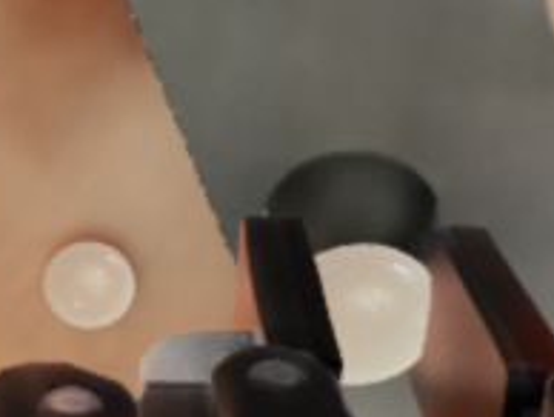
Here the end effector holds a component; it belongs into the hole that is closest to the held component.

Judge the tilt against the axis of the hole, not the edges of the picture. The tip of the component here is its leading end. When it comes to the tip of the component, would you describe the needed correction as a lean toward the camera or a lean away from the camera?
Away

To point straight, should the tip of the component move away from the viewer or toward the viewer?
away

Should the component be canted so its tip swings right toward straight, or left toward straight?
Right

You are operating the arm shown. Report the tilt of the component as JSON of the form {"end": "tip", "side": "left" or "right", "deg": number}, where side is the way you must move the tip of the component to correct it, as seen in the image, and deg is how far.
{"end": "tip", "side": "right", "deg": 6}

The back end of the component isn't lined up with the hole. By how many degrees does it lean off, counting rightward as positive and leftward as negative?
+6°

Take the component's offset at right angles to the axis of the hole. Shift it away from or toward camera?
Toward

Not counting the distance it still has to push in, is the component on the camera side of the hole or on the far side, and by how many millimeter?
On the far side, 1.7 mm.

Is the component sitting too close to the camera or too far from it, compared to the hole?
Too far
